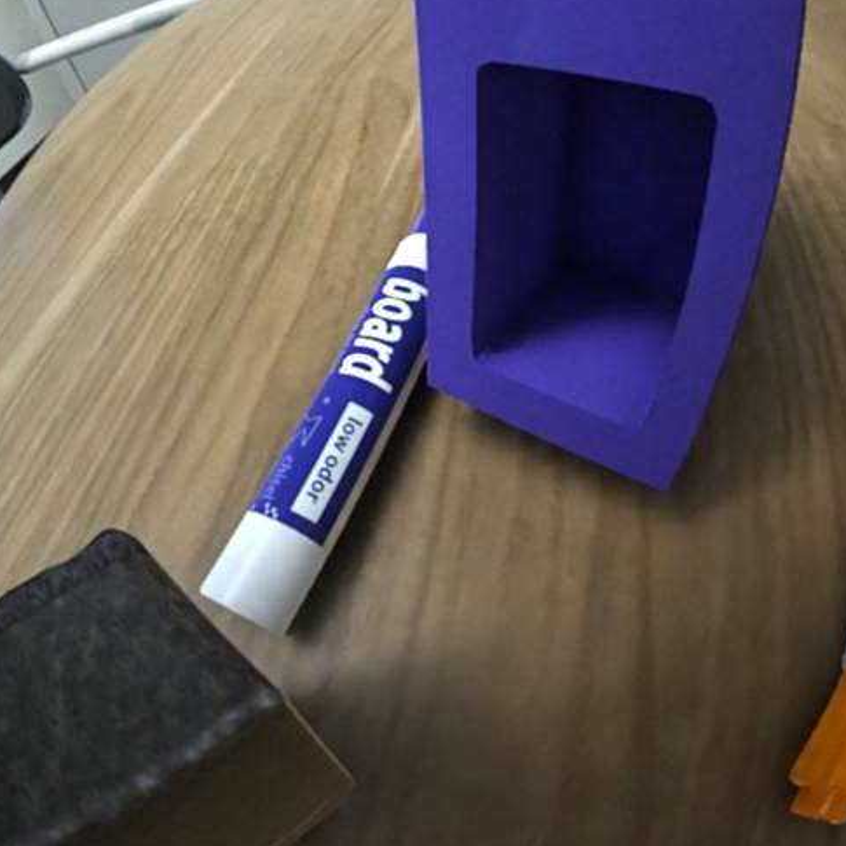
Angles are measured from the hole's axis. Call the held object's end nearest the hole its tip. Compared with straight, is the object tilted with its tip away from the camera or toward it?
It's tilted with its tip toward the camera.

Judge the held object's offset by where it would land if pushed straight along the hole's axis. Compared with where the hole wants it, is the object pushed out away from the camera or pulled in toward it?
Pushed out

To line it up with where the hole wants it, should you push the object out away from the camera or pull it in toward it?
Pull in

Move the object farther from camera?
No

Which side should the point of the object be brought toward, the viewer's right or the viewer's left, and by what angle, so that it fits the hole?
The viewer's left, 2°
